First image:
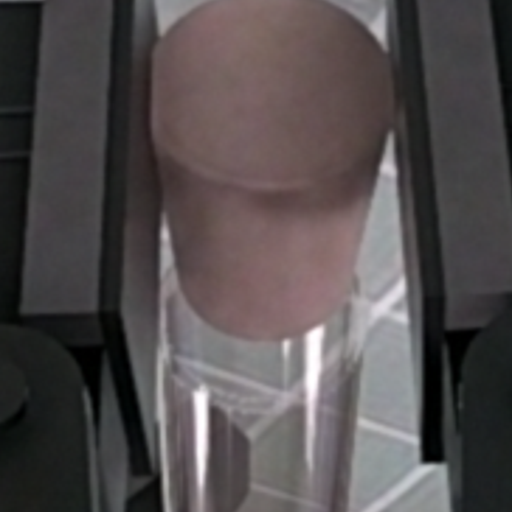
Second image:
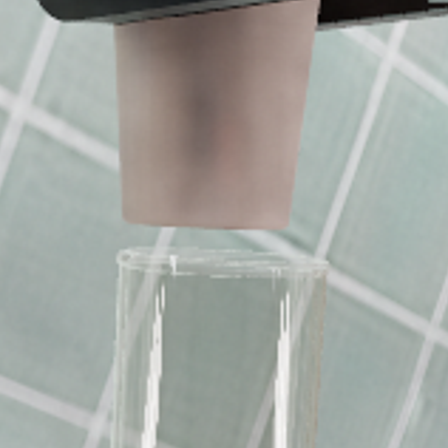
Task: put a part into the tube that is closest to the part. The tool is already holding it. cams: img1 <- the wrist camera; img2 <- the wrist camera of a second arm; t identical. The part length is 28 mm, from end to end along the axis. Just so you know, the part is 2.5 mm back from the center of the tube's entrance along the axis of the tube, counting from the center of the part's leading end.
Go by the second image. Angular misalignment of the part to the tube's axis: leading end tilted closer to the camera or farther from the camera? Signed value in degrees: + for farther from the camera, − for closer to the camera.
-1

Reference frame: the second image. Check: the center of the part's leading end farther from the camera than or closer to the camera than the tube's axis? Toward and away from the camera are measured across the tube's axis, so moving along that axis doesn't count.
Farther

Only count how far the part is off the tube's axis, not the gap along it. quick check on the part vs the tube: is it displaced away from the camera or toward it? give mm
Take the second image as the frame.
away from the camera, 2 mm
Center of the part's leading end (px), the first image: (264, 269)
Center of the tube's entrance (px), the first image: (260, 311)
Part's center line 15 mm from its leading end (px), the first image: (267, 174)
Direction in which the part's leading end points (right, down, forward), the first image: [0.00, 0.53, 0.85]
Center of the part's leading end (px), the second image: (205, 226)
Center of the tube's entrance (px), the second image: (223, 256)
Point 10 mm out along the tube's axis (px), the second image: (229, 144)
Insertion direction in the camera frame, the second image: [-0.05, 0.98, 0.18]
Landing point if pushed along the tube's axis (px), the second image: (203, 253)
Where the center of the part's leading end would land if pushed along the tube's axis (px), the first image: (264, 283)

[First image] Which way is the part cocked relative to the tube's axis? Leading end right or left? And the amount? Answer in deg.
0°
